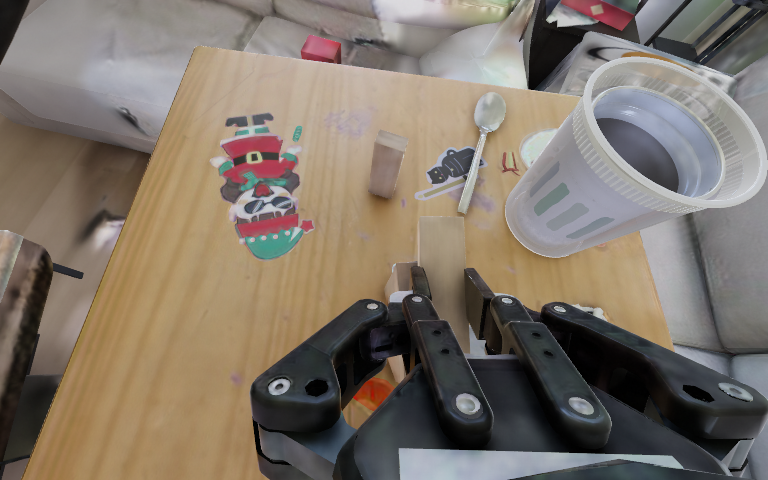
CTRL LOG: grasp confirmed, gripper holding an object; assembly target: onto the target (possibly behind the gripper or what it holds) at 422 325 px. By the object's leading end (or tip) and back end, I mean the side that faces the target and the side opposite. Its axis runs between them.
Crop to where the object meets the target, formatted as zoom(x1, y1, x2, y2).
zoom(300, 130, 650, 480)
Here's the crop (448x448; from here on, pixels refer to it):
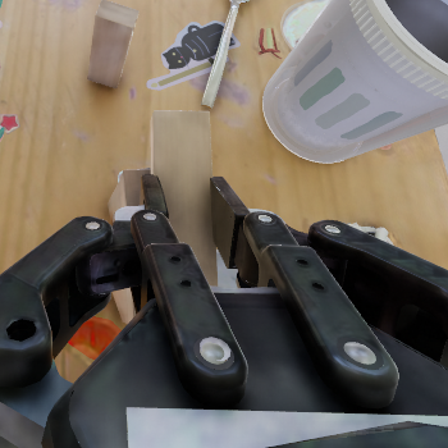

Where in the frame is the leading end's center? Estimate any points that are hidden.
(178,200)

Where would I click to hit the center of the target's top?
(156,249)

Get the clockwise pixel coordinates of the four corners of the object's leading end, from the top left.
(150,120), (202,120), (209,290), (151,289)

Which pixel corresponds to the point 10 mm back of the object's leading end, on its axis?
(182,197)

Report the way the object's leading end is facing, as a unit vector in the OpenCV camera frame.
[0.01, 0.26, 0.96]

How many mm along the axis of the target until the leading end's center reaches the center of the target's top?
Unclear when looking along the axis: about 0 to 16 mm. A side view would settle it.

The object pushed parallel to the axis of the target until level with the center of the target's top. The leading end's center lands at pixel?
(173,204)

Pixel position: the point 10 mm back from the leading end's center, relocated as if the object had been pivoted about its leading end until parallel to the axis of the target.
(184,195)

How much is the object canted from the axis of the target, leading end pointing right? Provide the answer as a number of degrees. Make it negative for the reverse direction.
7.3

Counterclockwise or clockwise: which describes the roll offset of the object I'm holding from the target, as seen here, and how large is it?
Clockwise, 3.7°.

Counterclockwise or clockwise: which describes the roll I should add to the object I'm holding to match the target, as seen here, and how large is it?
Counterclockwise, 3.7°.

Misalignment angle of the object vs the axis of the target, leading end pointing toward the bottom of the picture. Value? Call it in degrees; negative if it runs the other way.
-6.5

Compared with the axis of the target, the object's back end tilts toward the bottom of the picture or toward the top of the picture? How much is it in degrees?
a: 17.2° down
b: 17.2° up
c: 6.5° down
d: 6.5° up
c

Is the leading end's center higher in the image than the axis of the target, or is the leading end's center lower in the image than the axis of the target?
higher

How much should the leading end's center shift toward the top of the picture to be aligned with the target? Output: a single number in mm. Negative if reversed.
-20.8
